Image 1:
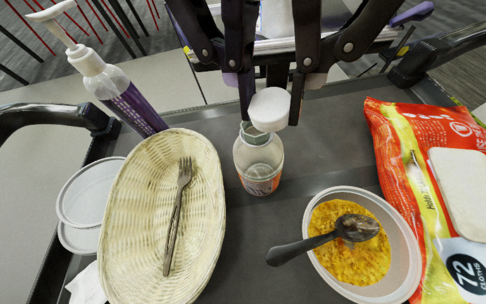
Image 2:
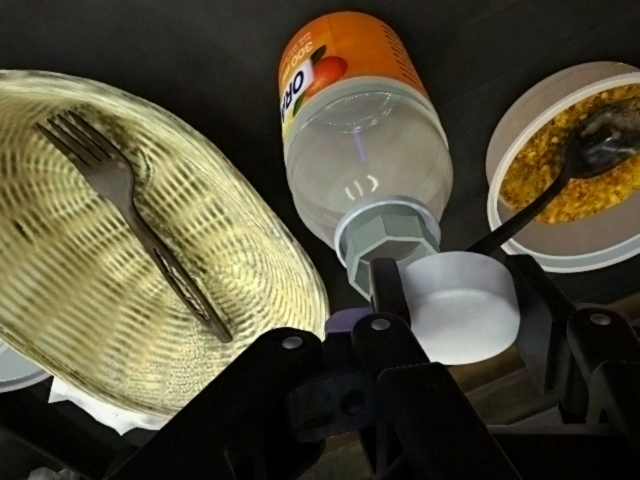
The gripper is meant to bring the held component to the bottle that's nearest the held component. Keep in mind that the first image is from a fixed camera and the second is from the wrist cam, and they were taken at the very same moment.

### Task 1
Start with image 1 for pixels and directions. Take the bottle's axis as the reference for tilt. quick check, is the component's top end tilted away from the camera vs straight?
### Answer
no

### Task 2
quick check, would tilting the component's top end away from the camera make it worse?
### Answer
no

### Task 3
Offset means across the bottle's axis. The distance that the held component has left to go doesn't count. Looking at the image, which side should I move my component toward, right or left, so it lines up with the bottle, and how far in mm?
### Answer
Left, 13 mm

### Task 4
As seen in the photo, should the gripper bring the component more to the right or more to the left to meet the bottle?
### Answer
It should bring it more to the left.

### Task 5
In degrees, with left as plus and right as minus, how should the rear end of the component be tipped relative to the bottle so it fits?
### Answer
-10°

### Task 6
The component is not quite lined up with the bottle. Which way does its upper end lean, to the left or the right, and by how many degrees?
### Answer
To the left, 10°

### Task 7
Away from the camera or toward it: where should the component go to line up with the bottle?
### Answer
Away from it

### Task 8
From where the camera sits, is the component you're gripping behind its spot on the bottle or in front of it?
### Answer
In front
